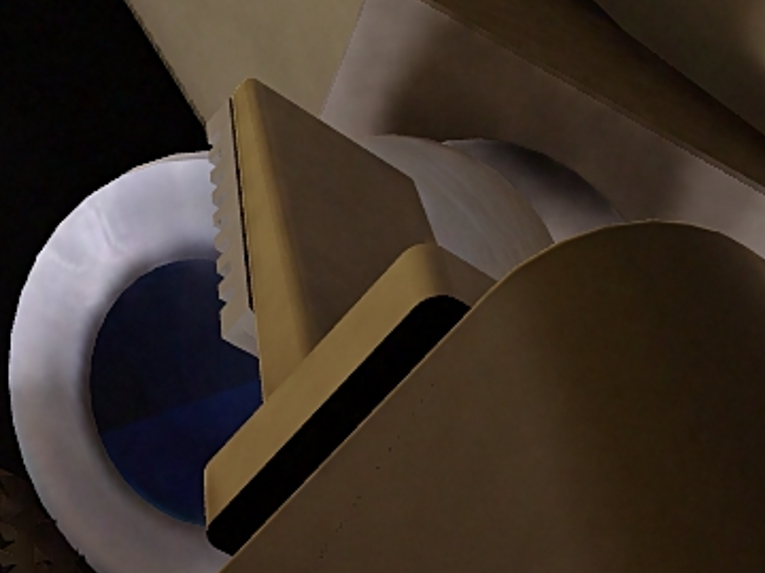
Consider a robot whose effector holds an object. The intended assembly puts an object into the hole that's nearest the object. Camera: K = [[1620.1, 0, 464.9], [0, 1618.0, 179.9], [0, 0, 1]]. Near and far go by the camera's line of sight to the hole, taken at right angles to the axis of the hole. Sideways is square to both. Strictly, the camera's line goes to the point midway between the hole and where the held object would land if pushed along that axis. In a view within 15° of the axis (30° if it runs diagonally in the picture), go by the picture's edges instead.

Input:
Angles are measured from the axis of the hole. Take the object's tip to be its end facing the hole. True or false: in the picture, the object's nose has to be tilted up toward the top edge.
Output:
True
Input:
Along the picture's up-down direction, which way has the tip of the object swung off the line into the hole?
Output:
Downward
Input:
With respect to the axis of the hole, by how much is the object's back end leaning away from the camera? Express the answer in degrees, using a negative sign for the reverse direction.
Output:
-9.7
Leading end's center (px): (393, 327)
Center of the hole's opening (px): (491, 312)
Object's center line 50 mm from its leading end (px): (218, 388)
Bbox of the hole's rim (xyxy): [336, 140, 660, 478]
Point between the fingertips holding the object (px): (159, 330)
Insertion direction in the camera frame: [0.42, -0.24, 0.87]
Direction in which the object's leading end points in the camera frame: [0.37, -0.06, 0.93]
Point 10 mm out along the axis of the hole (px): (464, 333)
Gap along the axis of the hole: 26 mm
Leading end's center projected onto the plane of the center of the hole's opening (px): (469, 274)
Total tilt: 11.6°
